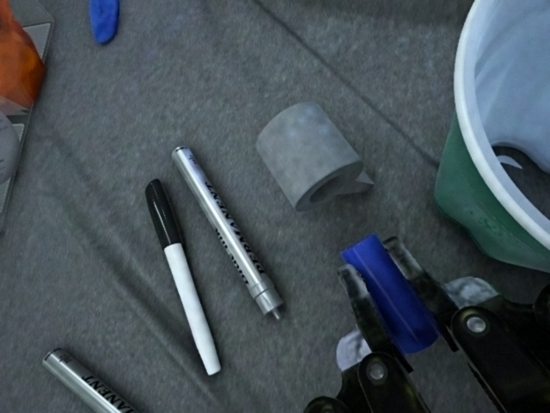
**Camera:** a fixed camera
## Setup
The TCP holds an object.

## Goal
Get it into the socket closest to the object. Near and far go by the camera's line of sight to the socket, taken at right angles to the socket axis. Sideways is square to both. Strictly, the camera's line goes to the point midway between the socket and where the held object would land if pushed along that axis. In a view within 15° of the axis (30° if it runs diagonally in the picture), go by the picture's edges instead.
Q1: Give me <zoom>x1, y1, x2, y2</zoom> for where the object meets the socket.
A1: <zoom>230, 100, 510, 380</zoom>
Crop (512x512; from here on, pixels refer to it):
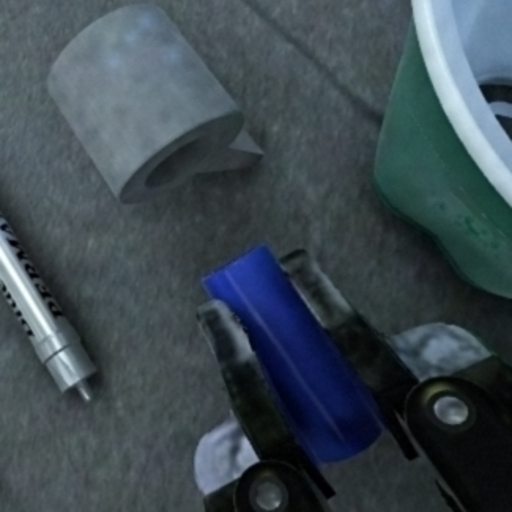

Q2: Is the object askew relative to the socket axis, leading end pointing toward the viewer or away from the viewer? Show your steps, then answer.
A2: If it were straight, the object would be seen about 85° from end-on
It's seen about 91° from end-on
Its rear end leans 91 - 85 = 6° away from the viewer, so its leading end points toward the viewer
Final answer: toward

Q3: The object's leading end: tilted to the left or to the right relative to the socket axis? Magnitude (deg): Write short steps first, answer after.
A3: Leading end at [231, 261]
30 mm back along its center line: [309, 382]
If it were straight, that would be at [315, 382]
The difference has a component of 5.0 px to the left
At about 4.79 px/mm, that's 5.0 / 4.79 = 1.0 mm
Its rear end leans asin(1.0 / 30) = 2° that way, so its leading end points to the right
Final answer: 2° right

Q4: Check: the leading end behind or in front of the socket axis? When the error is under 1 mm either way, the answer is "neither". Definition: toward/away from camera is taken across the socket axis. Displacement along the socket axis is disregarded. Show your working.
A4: Leading end at [231, 261], socket at [182, 162]
Gap along the axis ≈ 27.6 mm
Pushed straight in, it lands at [165, 165]
Its miss has a component of 7.0 px toward the viewer
Scale that way ≈ 1.13 px/mm
Offset = 7.0 / 1.13 = 6.2 mm
Final answer: in front

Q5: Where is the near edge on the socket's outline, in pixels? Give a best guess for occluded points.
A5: [175, 151]

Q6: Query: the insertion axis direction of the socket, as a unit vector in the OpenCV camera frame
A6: [-0.50, -0.81, 0.32]

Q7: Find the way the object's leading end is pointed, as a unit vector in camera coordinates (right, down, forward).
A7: [-0.50, -0.84, 0.22]

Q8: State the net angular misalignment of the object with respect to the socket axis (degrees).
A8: 6
